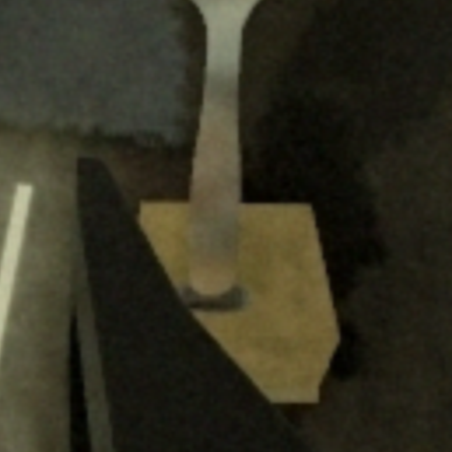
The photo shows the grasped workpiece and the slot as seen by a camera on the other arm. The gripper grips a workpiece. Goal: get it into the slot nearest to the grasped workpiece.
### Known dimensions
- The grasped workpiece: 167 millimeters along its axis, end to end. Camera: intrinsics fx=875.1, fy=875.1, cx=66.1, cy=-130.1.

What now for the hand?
Tilt the workpiece's back end 4° right, pivoting on its leading end. Then push it straight in.

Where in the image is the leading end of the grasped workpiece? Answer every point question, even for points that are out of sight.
(211, 294)

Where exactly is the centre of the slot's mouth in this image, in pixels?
(212, 297)

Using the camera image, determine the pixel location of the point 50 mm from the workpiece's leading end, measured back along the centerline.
(218, 193)

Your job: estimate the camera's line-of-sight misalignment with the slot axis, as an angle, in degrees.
27°

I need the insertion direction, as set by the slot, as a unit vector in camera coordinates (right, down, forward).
[0.00, 0.78, 0.63]

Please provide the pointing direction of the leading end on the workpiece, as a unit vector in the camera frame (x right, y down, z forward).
[0.06, 0.80, 0.60]

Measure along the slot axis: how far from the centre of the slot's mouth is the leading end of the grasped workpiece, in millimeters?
2.2 mm

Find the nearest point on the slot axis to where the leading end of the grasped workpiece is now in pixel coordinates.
(212, 293)

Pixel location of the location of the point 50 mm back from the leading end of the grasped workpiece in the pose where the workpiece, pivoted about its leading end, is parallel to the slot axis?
(232, 199)

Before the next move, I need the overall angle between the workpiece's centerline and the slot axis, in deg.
4°
